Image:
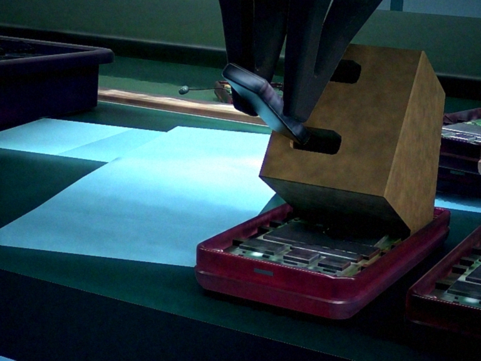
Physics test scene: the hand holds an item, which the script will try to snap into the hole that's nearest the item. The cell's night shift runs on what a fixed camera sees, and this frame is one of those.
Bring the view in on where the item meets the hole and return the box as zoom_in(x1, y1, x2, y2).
zoom_in(180, 30, 360, 210)
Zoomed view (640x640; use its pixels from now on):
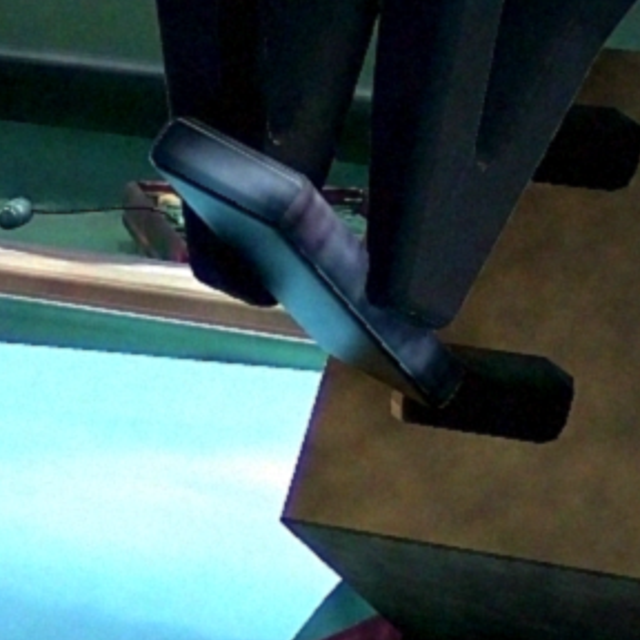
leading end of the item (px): (395, 360)
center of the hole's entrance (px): (483, 391)
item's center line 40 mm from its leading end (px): (248, 193)
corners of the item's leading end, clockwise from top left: (346, 303), (475, 372), (444, 419), (317, 349)
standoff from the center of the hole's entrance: 4 mm
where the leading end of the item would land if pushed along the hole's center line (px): (409, 376)

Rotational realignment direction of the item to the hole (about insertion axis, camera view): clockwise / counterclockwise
counterclockwise

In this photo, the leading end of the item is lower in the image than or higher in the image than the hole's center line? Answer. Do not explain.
higher

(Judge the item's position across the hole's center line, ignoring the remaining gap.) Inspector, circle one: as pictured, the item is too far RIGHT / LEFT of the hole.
Left

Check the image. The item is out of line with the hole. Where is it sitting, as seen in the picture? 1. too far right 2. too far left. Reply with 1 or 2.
2

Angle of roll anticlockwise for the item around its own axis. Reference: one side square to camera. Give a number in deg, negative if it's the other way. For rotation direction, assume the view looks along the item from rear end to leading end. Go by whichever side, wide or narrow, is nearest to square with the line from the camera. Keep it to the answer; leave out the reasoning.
18

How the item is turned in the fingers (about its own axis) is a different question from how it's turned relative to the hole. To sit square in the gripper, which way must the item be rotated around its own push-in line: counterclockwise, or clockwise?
It must be rotated counterclockwise, by 19 degrees.

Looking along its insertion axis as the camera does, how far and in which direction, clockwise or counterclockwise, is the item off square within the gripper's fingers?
It's 19° clockwise off square in the fingers.

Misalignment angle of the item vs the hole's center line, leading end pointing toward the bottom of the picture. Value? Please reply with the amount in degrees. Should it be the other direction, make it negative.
-1

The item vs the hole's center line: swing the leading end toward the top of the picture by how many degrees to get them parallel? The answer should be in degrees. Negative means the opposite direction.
-1

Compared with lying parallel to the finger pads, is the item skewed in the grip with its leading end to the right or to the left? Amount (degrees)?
0 degrees
